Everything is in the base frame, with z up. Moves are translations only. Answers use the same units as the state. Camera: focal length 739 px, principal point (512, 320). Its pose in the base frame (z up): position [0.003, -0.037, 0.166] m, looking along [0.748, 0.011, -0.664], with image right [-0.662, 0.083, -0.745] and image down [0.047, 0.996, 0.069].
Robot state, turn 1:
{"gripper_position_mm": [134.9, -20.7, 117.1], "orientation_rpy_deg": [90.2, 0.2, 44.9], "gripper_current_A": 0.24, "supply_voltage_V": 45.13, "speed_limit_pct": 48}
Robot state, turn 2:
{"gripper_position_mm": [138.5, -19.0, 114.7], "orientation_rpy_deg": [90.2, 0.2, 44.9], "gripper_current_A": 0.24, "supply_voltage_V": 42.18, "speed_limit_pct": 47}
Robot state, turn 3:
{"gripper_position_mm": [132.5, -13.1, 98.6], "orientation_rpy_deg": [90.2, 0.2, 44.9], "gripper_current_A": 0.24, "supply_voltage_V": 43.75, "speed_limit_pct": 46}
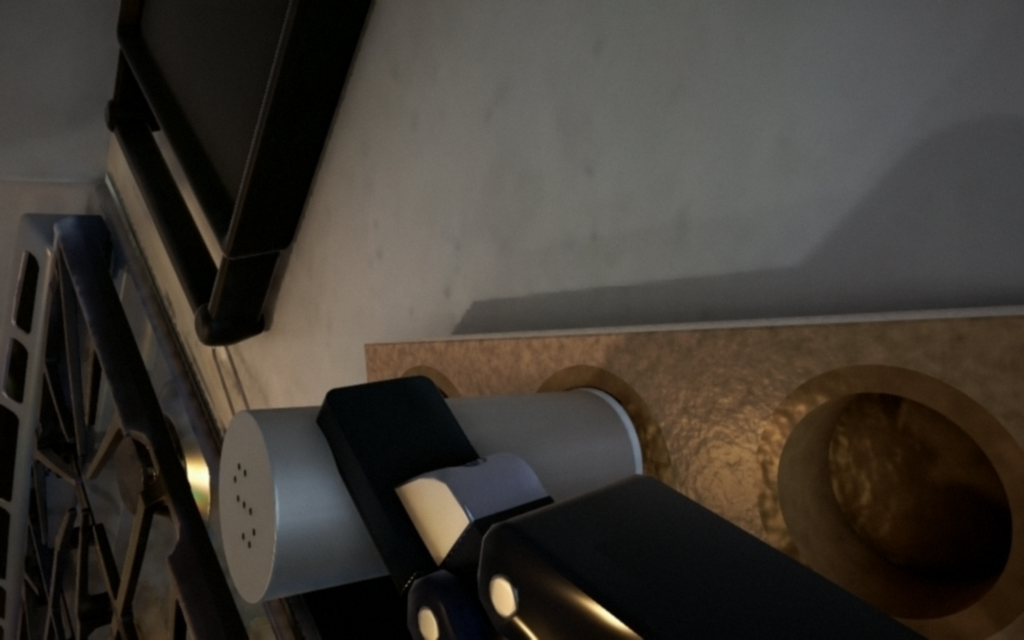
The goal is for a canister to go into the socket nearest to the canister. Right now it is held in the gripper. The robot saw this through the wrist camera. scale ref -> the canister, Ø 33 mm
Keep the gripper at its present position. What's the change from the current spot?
[0.0, 0.0, 0.0]
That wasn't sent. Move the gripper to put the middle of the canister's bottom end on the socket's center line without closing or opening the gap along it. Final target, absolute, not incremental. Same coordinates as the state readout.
[136.5, -10.4, 98.6]
